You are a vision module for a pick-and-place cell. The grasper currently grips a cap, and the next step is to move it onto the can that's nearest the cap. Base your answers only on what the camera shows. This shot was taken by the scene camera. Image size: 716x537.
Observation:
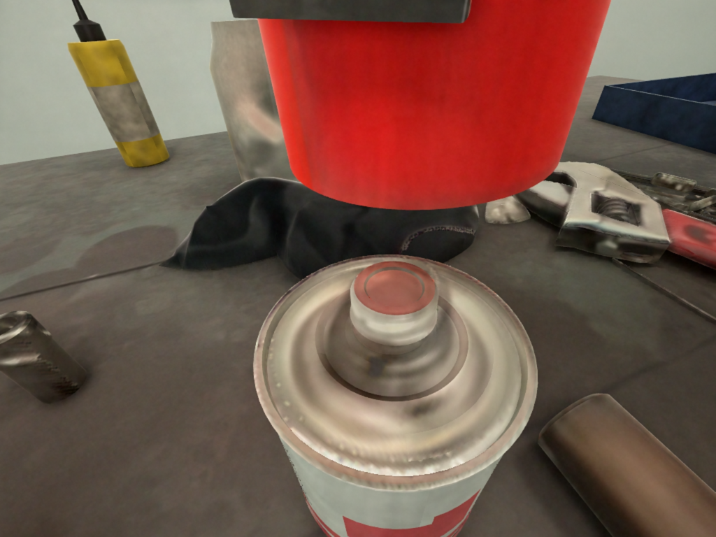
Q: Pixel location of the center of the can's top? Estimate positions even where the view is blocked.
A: [393, 285]
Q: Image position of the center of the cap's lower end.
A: [416, 143]
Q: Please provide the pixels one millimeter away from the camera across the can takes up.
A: 2.7
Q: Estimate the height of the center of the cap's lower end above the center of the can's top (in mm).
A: 30 mm
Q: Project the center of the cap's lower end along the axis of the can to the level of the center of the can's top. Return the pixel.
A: [408, 252]
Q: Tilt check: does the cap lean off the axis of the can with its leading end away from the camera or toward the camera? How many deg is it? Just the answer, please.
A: away, 2°
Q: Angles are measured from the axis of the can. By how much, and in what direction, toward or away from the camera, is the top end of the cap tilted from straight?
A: 2° toward the camera
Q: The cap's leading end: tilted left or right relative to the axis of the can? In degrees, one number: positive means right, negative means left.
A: +2
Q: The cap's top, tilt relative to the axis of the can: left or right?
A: left
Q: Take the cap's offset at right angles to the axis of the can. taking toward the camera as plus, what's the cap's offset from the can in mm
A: -14 mm
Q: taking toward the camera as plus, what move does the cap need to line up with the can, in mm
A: +14 mm
